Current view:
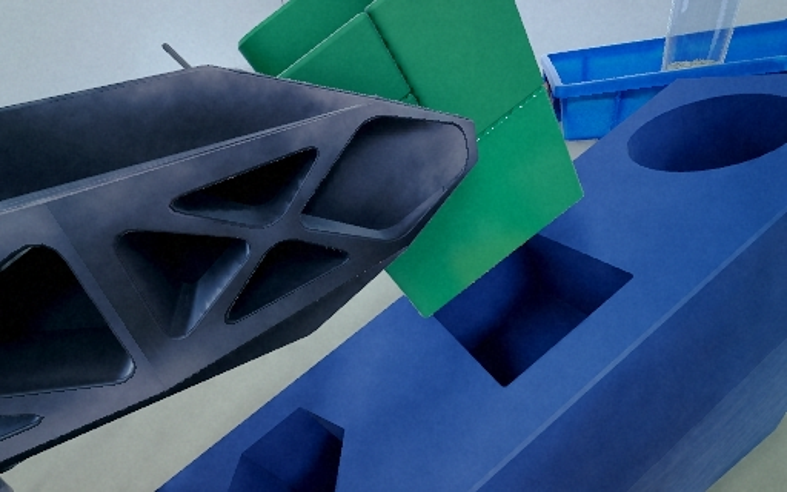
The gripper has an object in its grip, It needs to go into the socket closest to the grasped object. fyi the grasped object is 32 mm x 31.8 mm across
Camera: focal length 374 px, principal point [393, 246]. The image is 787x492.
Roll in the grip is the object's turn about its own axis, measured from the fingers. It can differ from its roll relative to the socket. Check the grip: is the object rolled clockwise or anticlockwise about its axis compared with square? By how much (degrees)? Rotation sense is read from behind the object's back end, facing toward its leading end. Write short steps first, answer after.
Across its leading end, its midline runs from [393, 273] to [523, 172]
Square in the fingers, that would run from [396, 277] to [518, 170]
So it's rolled about 6° clockwise
Answer: 6 deg clockwise
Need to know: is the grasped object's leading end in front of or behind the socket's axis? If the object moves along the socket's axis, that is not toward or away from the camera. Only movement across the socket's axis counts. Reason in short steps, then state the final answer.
Leading end at [458, 222], socket at [512, 290]
Gap along the axis ≈ 22.7 mm
Pushed straight in, it lands at [498, 299]
Its miss has a component of 2.8 px toward the viewer
Scale that way ≈ 3.25 px/mm
Offset = 2.8 / 3.25 = 0.9 mm
Answer: in front
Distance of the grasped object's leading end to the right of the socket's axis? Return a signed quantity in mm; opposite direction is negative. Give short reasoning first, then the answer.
Leading end at [458, 222], socket at [512, 290]
Gap along the axis ≈ 22.7 mm
Pushed straight in, it lands at [498, 299]
Its miss has a component of 16.2 px to the left
Scale that way ≈ 4.61 px/mm
Offset = 16.2 / 4.61 = 3.5 mm
Answer: -3.5
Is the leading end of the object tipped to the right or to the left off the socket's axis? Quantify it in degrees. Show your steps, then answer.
Leading end at [458, 222]
30 mm back along its center line: [371, 80]
If it were straight, that would be at [381, 73]
The difference has a component of 12.1 px to the left
At about 6.7 px/mm, that's 12.1 / 6.7 = 1.8 mm
Its back end leans asin(1.8 / 30) = 3° that way, so its leading end points to the right
Answer: 3 deg right
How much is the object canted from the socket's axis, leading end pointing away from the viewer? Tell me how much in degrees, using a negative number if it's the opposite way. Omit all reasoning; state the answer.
1
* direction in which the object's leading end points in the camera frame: [0.53, 0.69, 0.50]
